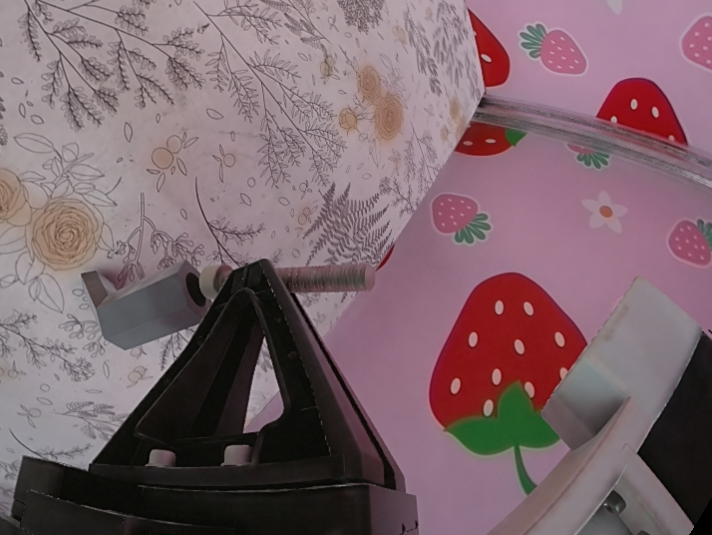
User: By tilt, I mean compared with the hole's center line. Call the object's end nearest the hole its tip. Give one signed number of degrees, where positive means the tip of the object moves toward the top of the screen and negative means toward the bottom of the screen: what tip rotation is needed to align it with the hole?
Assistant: -15
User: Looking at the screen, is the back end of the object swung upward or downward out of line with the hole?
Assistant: downward
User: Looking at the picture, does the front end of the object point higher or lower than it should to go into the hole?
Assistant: higher
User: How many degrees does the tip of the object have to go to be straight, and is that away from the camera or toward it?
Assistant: 25°, toward the camera
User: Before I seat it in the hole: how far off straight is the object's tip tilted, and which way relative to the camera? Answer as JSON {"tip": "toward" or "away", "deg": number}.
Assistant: {"tip": "away", "deg": 25}
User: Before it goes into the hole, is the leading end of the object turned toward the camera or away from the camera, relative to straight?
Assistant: away
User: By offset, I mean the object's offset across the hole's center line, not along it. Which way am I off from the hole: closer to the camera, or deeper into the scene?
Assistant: Closer to the camera.
